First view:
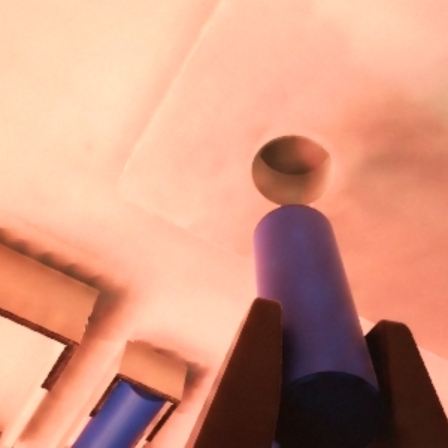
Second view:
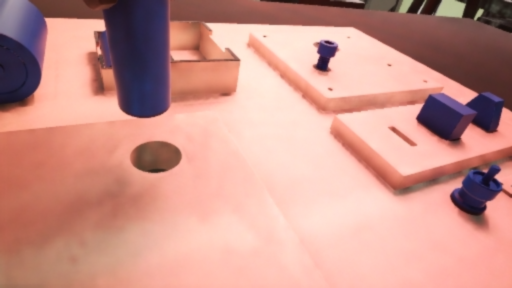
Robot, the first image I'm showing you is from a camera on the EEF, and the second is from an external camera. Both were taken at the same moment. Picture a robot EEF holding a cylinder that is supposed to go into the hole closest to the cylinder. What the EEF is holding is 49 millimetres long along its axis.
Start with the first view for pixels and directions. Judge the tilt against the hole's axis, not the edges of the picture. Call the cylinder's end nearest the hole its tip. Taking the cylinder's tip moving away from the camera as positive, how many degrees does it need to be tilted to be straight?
-5.4°
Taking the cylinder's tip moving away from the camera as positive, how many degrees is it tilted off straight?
5.4°
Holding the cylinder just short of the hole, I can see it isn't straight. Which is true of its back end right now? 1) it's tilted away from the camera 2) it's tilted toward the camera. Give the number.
2
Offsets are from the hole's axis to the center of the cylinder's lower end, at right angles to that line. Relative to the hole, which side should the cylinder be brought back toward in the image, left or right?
Left
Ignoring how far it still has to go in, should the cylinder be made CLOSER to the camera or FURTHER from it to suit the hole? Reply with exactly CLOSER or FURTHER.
CLOSER
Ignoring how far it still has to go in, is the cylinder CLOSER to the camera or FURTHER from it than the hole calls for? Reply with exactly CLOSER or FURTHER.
FURTHER
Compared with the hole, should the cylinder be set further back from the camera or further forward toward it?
Further forward
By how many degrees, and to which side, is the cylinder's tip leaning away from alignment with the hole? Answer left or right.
6.1 degrees, left
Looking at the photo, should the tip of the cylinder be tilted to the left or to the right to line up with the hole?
To the right.
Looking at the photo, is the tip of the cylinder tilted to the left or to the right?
To the left.
